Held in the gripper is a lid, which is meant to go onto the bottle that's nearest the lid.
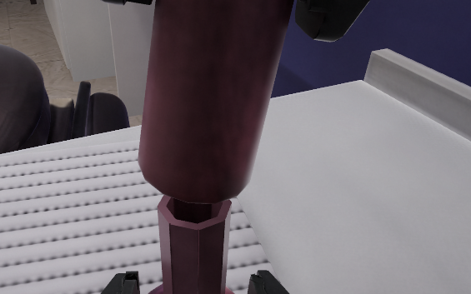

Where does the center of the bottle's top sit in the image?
[194, 204]
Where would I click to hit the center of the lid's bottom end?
[193, 171]
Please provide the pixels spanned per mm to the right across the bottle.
6.0
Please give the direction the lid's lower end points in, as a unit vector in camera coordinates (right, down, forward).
[-0.14, 0.78, 0.60]
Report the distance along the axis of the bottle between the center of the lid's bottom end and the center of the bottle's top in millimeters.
10.2 mm
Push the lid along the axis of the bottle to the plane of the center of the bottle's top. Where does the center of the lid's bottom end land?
[193, 223]
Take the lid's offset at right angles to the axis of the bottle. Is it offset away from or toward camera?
Toward
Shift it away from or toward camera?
Away
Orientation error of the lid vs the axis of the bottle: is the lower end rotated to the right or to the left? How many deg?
Left, 8°
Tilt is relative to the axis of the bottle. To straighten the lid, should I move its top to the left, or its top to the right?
Top to the left
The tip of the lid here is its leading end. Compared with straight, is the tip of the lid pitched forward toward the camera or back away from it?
The tip is pitched forward toward the camera.
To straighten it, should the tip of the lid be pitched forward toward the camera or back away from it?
The tip should be pitched back away from the camera.
